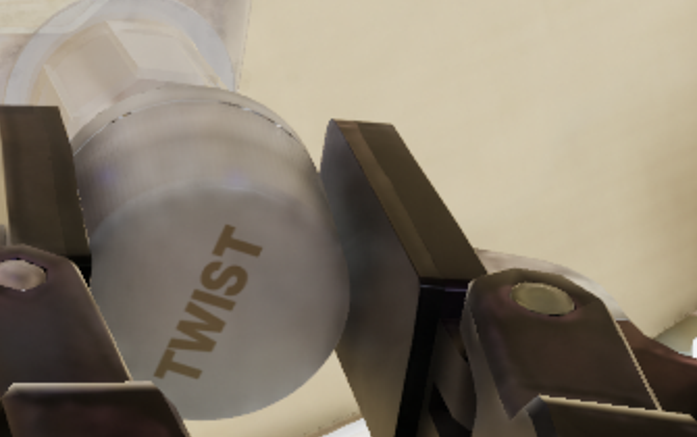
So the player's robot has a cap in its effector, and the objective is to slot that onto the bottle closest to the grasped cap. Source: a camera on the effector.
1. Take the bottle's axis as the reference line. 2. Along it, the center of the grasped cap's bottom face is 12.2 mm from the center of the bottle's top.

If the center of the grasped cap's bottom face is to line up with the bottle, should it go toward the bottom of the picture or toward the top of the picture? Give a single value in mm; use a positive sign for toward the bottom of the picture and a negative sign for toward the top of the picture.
-0.2
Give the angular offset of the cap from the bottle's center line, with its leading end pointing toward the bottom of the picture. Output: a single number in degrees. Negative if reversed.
-2
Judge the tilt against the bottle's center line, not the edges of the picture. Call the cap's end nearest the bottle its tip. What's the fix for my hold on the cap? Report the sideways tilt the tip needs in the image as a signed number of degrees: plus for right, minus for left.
-8°
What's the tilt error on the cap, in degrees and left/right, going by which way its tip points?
8° right
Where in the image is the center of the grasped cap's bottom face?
(181, 209)
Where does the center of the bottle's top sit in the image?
(157, 164)
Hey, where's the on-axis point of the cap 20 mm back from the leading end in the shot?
(208, 301)
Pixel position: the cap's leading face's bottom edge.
(173, 326)
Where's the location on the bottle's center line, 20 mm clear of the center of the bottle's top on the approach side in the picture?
(203, 238)
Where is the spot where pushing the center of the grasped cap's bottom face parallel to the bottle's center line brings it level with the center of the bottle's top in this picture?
(154, 166)
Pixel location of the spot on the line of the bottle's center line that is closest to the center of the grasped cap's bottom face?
(184, 207)
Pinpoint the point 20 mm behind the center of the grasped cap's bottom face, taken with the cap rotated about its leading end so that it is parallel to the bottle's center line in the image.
(234, 294)
